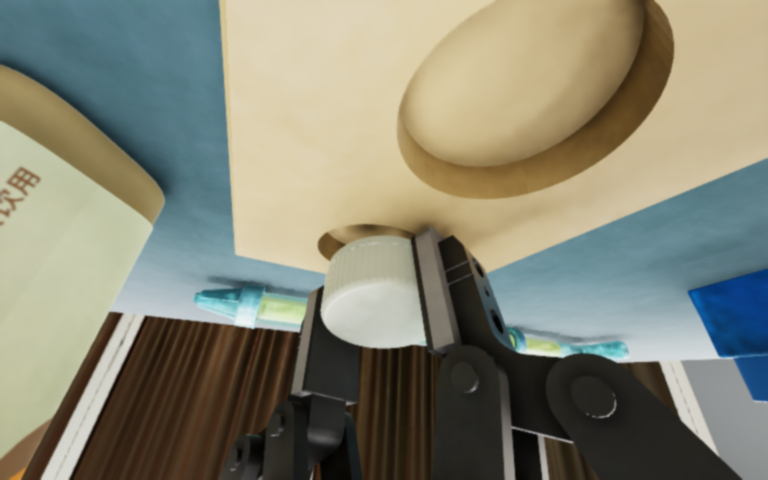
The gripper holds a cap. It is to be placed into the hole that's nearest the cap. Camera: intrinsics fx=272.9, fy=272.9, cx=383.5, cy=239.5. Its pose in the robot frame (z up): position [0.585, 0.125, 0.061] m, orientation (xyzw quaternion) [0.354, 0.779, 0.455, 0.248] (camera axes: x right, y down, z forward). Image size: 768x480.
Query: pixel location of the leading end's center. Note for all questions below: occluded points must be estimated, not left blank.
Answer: (383, 276)

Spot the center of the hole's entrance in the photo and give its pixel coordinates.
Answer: (375, 253)

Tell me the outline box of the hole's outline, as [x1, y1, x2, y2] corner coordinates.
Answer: [317, 224, 433, 274]

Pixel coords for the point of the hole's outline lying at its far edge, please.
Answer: (374, 273)

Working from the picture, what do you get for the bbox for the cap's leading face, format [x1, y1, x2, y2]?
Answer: [327, 235, 440, 306]

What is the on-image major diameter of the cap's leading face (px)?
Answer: 112

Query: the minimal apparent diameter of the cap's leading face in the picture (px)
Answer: 72

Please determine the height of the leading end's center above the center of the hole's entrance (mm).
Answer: 8.8

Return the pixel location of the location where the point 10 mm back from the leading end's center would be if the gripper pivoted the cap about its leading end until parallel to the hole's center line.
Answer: (382, 302)

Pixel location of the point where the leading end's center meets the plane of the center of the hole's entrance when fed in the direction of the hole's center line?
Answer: (385, 254)

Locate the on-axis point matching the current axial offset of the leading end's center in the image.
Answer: (373, 275)

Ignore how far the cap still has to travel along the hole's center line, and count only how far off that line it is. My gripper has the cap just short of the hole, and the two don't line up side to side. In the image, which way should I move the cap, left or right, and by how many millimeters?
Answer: Left, 3.9 mm

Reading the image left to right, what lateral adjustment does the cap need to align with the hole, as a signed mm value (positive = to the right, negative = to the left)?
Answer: -3.9 mm

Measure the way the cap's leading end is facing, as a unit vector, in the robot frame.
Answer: [0.29, 0.15, -0.94]

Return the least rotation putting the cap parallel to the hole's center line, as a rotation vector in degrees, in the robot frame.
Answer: [-9, 17, 0]

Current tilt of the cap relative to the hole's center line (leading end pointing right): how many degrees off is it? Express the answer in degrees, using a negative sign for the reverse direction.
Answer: -3

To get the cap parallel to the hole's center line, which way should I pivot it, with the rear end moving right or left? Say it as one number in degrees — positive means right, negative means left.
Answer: -3

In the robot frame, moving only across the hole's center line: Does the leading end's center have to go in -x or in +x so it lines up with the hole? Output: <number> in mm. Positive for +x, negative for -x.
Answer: 2.3

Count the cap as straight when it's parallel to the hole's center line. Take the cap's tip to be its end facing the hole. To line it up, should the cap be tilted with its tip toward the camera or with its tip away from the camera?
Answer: Tilt it 19° with its tip toward the camera.

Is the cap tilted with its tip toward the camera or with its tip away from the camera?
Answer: It's tilted 19° with its tip away from the camera.
